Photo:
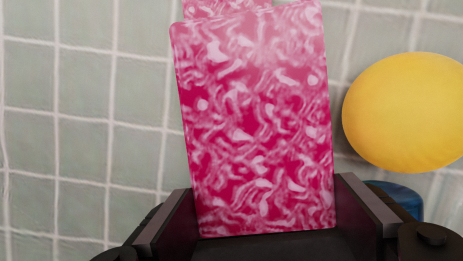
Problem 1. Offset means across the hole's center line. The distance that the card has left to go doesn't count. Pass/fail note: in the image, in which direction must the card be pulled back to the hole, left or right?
Left
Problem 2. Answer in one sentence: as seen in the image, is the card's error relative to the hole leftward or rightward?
Its error is rightward.
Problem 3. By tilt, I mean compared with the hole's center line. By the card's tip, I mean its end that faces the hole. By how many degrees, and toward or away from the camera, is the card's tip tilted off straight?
1.7 degrees, toward the camera.
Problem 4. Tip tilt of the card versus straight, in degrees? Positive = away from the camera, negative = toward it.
-1.7°
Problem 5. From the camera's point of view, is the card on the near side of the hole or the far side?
The near side.
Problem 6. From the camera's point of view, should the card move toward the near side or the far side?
Toward the far side.
